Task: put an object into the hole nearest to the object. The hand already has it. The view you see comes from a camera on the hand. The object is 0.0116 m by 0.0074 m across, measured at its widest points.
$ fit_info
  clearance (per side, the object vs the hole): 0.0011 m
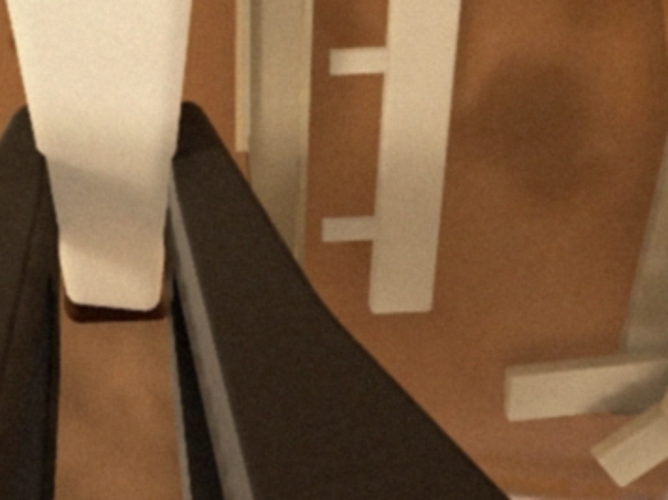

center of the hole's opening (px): (118, 285)
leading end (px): (114, 280)
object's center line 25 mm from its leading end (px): (111, 219)
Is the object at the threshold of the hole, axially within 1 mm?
yes
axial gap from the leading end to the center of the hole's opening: 1 mm
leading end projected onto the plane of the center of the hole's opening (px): (114, 283)
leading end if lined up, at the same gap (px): (118, 282)
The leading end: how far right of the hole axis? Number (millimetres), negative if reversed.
0
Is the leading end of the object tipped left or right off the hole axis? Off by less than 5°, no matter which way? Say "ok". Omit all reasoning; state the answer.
ok
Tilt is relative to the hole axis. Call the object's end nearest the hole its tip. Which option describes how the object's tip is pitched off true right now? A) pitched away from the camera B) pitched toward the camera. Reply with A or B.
A
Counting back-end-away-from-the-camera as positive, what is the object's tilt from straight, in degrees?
-8 degrees
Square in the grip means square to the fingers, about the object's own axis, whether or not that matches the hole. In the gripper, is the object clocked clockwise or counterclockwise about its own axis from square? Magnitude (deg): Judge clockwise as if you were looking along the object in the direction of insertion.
7° clockwise
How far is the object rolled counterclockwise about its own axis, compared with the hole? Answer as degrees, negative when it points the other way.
-8
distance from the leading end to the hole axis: 1 mm
